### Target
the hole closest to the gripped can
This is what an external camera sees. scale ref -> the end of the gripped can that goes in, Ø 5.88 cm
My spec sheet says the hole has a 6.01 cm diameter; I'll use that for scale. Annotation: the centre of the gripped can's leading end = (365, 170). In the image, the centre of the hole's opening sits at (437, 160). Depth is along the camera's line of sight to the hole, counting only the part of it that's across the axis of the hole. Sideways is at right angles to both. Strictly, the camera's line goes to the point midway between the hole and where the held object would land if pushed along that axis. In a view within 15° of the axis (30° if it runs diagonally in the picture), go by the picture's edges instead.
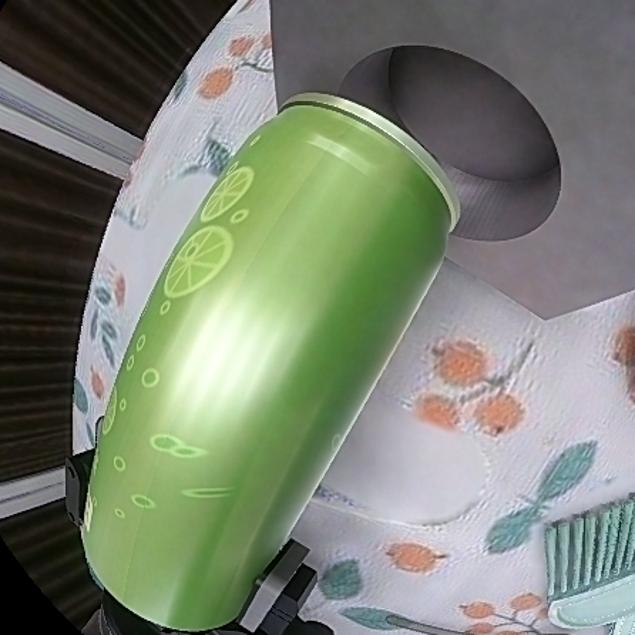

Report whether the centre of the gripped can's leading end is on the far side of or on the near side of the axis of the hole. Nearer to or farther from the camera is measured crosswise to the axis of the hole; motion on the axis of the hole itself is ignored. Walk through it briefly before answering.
Leading end at (365, 170), hole at (437, 160)
Gap along the axis ≈ 6.1 mm
Pushed straight in, it lands at (377, 155)
Its miss has a component of 32.5 px to the far side
Scale that way ≈ 2.37 px/mm
Offset = 32.5 / 2.37 = 13.7 mm
=> Far side
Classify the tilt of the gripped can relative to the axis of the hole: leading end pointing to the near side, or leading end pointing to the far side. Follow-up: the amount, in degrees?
Near side, 10°
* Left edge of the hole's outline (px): (339, 88)
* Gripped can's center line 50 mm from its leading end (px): (260, 336)
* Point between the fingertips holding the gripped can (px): (195, 493)
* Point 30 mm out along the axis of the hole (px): (371, 256)
